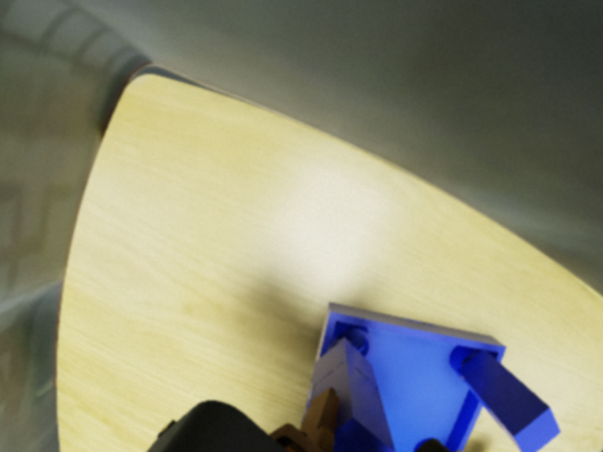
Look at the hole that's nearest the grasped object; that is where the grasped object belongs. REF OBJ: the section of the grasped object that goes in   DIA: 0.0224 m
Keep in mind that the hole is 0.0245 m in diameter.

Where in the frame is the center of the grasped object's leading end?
(342, 350)
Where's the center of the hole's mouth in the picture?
(353, 347)
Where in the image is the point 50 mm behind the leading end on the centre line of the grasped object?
(344, 380)
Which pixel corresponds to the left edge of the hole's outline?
(338, 350)
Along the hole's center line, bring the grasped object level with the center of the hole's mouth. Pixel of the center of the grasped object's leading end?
(342, 350)
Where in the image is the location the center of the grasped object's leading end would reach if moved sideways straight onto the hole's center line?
(353, 347)
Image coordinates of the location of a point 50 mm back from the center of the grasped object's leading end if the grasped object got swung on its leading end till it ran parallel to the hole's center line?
(347, 380)
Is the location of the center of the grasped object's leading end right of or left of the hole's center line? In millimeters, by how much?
left, 9.6 mm
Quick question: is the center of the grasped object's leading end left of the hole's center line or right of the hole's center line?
left
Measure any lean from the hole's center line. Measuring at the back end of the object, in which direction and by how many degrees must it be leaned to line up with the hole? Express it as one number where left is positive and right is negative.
-2°
